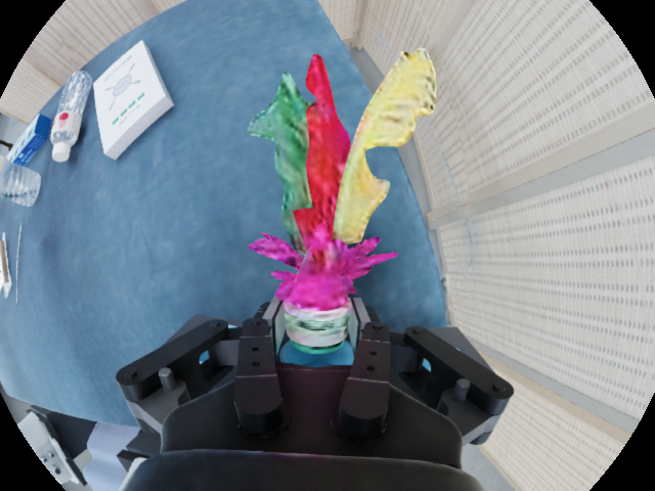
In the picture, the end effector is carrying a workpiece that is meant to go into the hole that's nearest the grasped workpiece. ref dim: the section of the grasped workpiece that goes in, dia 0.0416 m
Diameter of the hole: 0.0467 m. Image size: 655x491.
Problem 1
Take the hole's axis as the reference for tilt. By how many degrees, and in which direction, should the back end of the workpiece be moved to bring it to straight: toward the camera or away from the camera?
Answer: 4°, toward the camera
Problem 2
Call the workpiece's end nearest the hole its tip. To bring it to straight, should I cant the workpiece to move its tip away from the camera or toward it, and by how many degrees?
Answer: Tip away from the camera, 4°
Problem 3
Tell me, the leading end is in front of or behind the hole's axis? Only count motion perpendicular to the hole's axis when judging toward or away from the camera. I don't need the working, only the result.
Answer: Behind
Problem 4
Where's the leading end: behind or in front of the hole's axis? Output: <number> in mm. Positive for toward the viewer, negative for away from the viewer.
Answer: -4
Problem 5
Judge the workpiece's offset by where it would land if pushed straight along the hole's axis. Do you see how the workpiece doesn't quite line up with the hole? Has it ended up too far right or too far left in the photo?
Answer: It's ended up too far left.
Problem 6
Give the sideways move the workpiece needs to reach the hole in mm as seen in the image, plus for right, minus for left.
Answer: +2 mm
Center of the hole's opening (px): [319, 354]
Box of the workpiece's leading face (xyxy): [289, 327, 343, 354]
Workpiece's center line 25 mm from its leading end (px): [317, 304]
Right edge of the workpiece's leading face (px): [343, 340]
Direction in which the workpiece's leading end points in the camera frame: [-0.04, 0.99, 0.14]
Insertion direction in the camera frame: [-0.04, 0.98, 0.21]
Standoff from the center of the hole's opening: 9 mm
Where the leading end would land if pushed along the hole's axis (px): [316, 350]
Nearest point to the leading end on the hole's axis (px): [319, 342]
